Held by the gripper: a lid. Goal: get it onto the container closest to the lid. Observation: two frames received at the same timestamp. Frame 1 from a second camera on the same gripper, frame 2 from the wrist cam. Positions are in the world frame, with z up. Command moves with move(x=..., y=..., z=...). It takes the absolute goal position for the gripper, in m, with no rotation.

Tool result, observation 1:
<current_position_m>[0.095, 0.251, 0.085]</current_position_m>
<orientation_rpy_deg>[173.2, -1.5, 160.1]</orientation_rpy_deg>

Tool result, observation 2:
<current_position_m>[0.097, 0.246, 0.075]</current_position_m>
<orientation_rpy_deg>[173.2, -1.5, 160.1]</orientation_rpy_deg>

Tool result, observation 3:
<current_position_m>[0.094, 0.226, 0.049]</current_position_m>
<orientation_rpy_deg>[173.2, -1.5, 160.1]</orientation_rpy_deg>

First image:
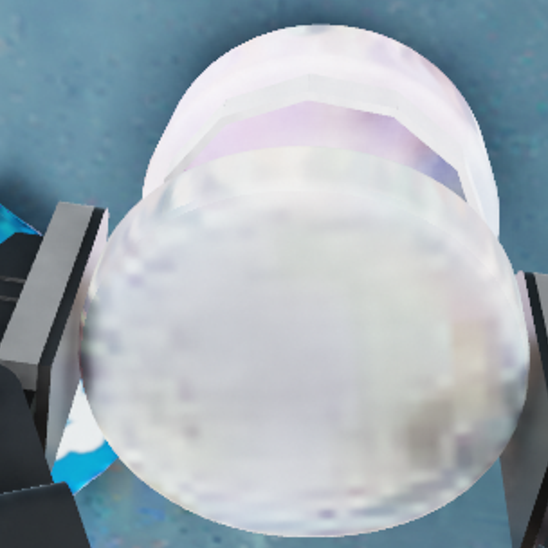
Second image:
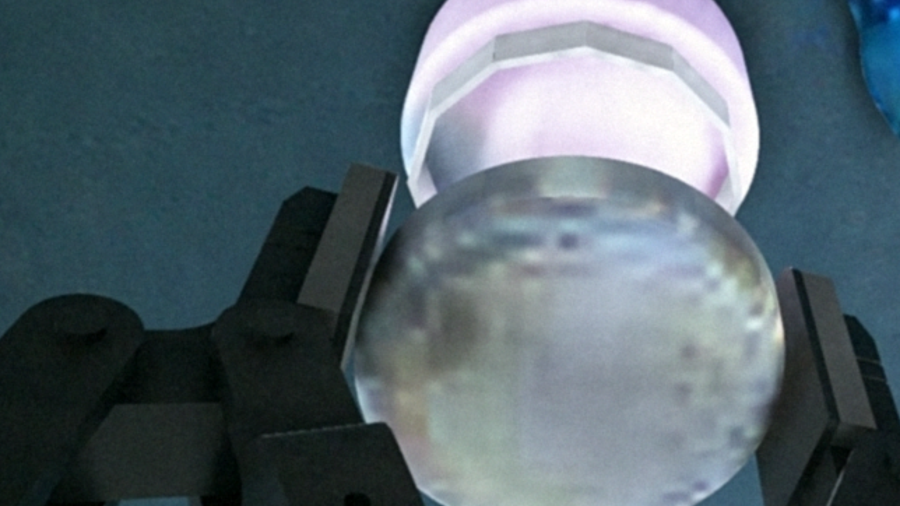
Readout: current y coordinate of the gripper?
0.226
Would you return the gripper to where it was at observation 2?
move(x=0.097, y=0.246, z=0.075)
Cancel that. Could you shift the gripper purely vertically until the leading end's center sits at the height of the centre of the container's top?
move(x=0.094, y=0.226, z=0.019)
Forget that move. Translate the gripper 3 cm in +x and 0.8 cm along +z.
move(x=0.124, y=0.226, z=0.057)
